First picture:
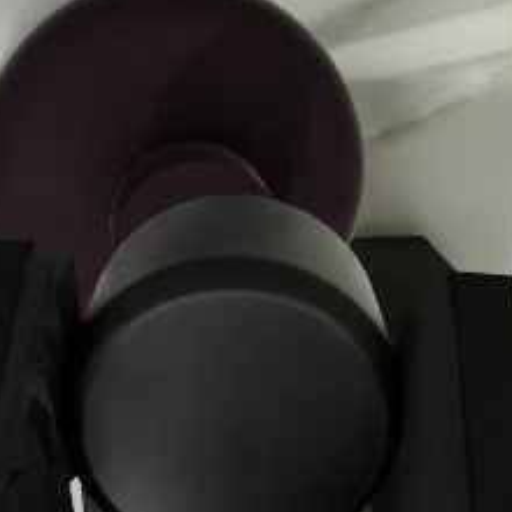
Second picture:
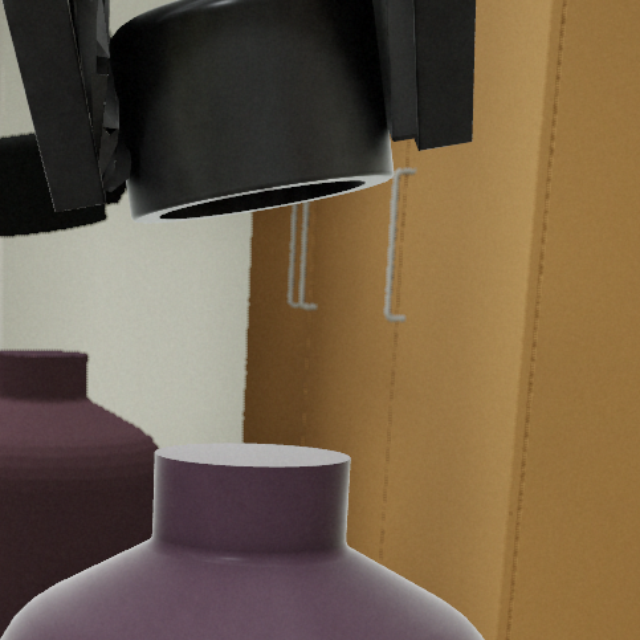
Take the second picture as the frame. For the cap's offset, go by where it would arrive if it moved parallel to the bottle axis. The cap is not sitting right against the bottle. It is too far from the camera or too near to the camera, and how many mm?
Too far from the camera, by 1.6 mm.

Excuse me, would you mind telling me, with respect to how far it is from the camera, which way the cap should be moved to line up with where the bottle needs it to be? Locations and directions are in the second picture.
Nearer the camera

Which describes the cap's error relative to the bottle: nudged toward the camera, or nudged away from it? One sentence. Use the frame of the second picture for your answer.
It's nudged away from the camera.

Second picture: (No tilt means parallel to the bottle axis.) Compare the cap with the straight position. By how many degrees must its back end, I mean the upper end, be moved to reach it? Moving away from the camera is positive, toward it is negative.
-2°

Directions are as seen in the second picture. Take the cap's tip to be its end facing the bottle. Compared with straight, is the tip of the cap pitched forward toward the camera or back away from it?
The tip is pitched forward toward the camera.

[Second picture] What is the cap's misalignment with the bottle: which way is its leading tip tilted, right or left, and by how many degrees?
Right, 10 degrees

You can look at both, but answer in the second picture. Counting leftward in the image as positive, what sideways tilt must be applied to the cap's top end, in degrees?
-10°

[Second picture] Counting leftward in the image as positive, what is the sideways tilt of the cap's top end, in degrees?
10°
